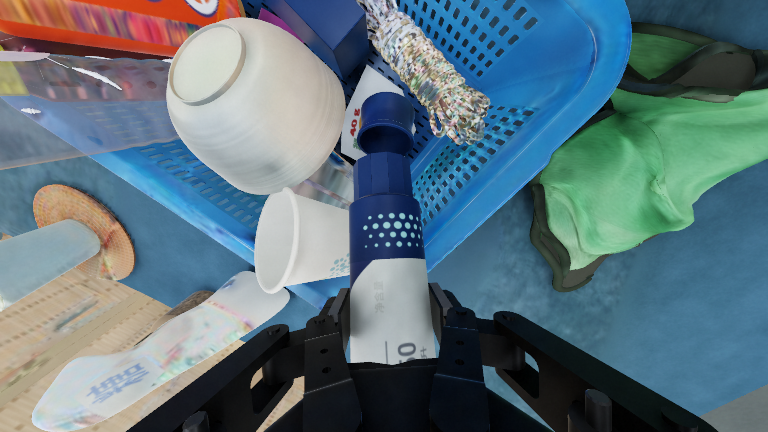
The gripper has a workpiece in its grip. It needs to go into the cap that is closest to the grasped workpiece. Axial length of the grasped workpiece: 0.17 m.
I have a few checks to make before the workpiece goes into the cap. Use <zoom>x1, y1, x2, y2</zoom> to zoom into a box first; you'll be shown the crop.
<zoom>190, 50, 570, 430</zoom>
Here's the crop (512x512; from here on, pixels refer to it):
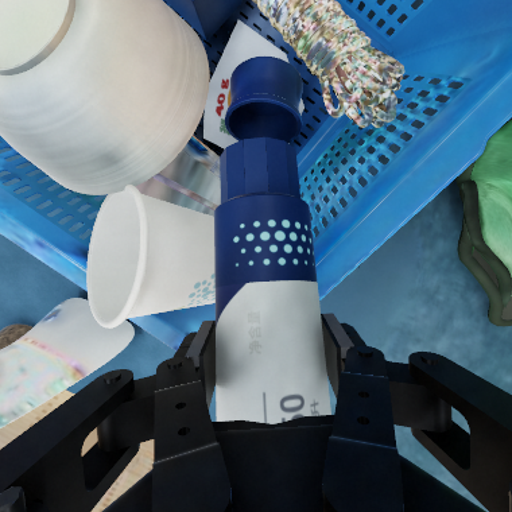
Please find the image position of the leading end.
(258, 158)
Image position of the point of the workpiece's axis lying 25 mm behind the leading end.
(261, 201)
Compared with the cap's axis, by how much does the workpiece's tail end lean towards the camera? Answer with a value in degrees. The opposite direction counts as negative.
-3
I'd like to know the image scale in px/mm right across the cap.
1.6
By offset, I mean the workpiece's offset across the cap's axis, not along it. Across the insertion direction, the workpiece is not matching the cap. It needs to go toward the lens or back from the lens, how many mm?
Back from the lens, 14 mm.
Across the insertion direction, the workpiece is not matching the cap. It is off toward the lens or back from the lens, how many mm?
Toward the lens, 14 mm.
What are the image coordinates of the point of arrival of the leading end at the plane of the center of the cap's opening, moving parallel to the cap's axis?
(262, 111)
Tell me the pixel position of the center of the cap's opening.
(263, 126)
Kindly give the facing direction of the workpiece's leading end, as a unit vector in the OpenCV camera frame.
[-0.06, -0.96, 0.29]
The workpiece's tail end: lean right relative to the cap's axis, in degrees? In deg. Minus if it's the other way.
7
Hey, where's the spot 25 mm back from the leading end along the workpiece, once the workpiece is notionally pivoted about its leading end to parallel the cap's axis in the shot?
(254, 200)
